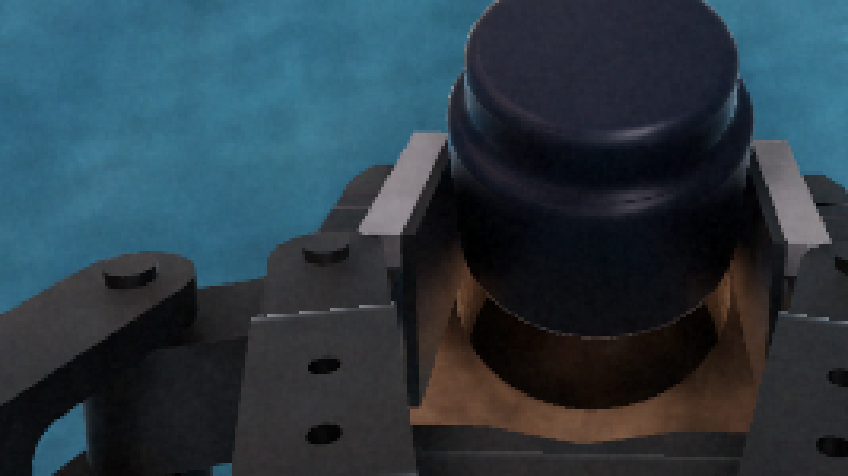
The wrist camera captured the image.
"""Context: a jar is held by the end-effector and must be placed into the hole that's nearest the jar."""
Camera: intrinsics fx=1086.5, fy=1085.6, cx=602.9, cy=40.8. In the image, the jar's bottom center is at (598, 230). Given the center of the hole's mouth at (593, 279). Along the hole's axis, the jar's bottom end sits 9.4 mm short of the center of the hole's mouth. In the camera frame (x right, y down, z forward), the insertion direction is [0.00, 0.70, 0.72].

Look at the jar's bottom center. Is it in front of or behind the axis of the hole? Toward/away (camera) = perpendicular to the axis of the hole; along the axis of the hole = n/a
Behind

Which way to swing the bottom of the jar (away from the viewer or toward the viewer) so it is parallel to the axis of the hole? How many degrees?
Away, 8°

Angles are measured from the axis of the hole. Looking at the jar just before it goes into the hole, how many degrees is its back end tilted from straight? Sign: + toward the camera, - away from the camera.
-8°

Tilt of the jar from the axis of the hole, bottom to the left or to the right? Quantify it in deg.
Left, 1°

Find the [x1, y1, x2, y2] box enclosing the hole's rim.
[457, 170, 730, 410]

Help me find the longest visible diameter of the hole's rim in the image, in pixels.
274 px

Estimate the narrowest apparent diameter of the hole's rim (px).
238 px

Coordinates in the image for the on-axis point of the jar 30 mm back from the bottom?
(601, 71)

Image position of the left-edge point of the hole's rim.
(456, 281)

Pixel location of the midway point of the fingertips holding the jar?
(598, 213)

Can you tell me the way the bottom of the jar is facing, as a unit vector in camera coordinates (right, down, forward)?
[-0.02, 0.79, 0.62]

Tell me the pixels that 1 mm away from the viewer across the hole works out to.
5.8

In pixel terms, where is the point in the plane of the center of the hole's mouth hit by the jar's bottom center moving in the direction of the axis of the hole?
(598, 266)
